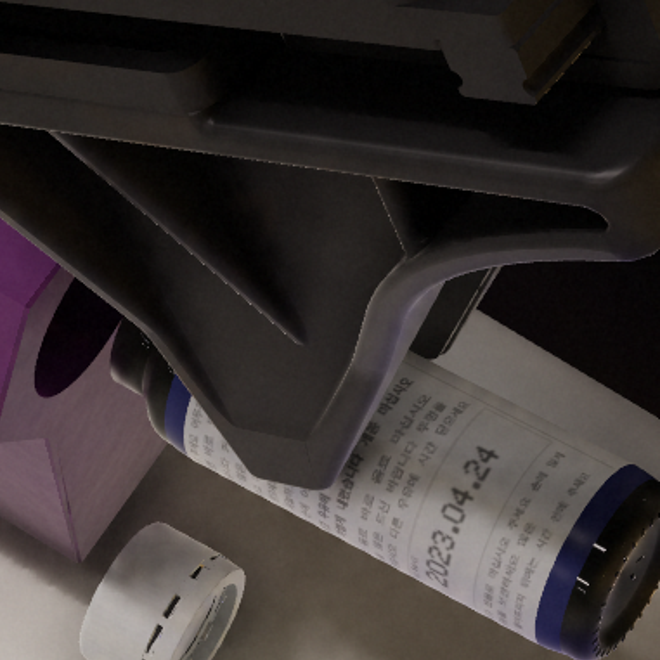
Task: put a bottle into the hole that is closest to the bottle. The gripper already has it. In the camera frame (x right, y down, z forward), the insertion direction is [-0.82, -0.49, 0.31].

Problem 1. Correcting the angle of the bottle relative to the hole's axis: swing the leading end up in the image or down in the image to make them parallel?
up

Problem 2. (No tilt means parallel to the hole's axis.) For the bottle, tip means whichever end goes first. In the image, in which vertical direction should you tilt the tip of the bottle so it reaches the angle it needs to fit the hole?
Up

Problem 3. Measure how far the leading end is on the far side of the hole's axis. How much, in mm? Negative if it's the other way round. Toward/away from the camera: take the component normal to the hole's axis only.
-1.9

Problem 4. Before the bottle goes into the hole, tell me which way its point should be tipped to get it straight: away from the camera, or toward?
Toward

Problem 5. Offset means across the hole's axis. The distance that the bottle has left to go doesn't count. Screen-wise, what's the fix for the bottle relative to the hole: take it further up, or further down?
Take it further down on the screen.

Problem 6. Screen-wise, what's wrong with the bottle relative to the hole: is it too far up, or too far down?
It's too far up on the screen.
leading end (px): [146, 325]
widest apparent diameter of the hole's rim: 207 px
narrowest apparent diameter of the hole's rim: 62 px
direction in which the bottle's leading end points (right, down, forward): [-0.81, -0.43, 0.40]
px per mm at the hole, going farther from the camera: 2.4
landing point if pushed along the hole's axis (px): [95, 295]
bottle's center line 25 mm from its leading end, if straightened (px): [315, 423]
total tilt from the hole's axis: 6 degrees
